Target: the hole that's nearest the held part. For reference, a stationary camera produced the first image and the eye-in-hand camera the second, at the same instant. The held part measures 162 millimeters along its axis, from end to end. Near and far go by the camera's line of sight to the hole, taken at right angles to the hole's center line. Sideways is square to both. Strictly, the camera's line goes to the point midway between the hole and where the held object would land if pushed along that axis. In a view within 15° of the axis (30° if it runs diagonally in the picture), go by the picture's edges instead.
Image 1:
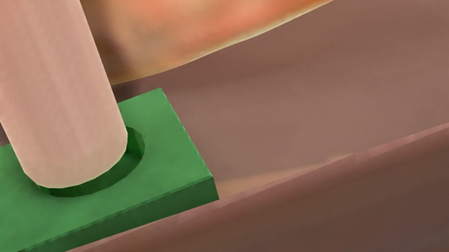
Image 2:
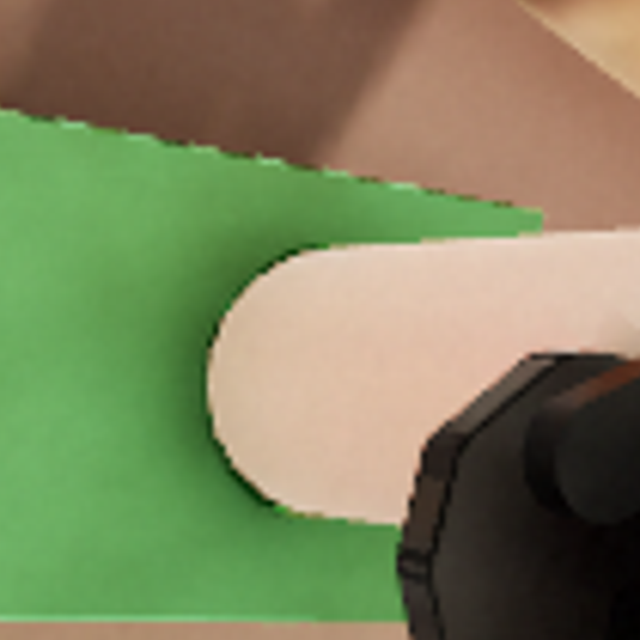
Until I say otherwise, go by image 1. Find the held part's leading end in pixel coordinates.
(78, 156)
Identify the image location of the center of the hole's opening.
(89, 159)
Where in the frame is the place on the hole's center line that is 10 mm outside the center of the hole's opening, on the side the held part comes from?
(80, 135)
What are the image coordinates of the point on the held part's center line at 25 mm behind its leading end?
(52, 92)
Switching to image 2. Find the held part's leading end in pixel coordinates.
(321, 380)
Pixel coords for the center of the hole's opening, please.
(330, 380)
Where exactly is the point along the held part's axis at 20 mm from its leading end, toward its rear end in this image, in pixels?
(413, 384)
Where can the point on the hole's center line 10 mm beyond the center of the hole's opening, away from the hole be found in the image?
(374, 386)
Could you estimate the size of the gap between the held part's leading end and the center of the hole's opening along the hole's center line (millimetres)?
2.5
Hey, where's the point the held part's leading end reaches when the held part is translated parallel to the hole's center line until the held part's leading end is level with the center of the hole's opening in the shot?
(310, 379)
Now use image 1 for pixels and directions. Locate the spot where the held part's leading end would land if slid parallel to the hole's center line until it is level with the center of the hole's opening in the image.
(81, 162)
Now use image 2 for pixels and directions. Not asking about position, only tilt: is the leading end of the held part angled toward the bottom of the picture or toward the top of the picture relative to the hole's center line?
down
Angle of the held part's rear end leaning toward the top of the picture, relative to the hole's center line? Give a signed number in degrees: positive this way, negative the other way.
3
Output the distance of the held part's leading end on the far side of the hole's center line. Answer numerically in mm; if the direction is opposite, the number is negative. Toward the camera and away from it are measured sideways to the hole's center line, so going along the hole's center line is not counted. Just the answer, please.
-3.0
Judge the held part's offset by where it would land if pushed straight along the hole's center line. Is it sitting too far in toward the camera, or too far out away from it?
Too far in toward the camera
